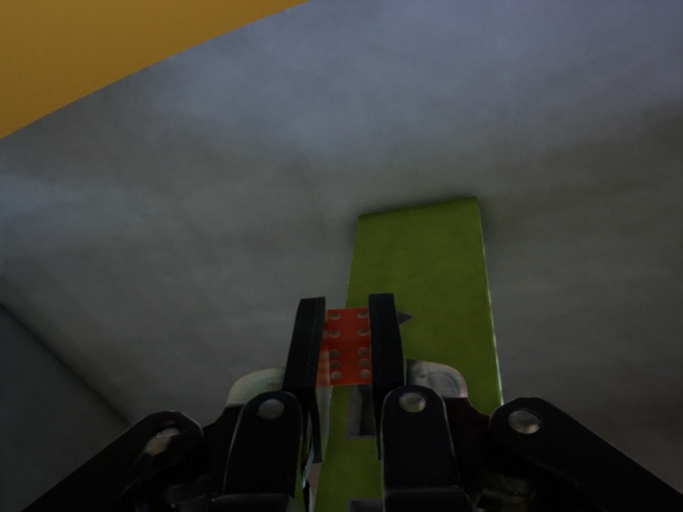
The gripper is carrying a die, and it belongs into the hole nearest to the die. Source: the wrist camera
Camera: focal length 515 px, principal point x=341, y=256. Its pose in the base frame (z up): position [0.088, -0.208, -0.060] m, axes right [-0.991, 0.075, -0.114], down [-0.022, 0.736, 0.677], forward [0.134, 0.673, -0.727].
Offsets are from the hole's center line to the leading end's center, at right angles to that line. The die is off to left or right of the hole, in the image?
Left
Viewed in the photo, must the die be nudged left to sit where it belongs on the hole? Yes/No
No
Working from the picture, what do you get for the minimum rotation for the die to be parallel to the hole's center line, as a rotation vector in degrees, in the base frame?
[-12, -3, 11]
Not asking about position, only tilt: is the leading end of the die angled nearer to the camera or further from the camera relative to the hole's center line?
nearer
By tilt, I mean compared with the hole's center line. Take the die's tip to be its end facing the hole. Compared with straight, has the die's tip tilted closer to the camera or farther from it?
Closer to the camera.
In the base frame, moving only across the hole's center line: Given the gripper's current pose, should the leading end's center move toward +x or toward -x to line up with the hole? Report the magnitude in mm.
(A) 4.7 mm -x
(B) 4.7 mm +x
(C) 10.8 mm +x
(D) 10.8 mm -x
A
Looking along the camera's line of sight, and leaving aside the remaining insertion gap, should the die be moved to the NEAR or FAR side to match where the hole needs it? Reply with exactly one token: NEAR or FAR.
NEAR
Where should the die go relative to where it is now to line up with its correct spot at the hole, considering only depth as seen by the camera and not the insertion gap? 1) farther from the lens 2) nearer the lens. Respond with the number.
2
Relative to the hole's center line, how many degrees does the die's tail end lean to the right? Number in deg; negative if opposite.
15.4
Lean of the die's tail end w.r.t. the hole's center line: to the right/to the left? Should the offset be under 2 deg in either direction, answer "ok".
right
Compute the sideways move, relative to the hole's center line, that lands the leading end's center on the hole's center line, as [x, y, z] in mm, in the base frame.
[-4.7, -1.1, 3.4]
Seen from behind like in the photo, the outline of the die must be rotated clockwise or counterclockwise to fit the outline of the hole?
clockwise
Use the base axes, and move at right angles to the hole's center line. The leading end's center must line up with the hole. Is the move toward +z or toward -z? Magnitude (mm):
3.4 mm +z
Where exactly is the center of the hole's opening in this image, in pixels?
x=381, y=406
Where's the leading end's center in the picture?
x=351, y=366
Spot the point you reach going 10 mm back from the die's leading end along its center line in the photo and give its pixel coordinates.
x=348, y=337
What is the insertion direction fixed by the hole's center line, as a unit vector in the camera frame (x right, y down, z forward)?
[0.29, 0.72, 0.63]
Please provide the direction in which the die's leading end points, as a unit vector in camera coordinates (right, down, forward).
[0.07, 0.86, 0.50]
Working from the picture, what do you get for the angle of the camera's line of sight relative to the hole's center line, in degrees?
34.5
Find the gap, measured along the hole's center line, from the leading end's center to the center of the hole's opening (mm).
15.2
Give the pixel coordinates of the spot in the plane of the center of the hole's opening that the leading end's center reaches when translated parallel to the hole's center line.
x=365, y=397
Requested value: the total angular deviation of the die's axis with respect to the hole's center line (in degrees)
16.8
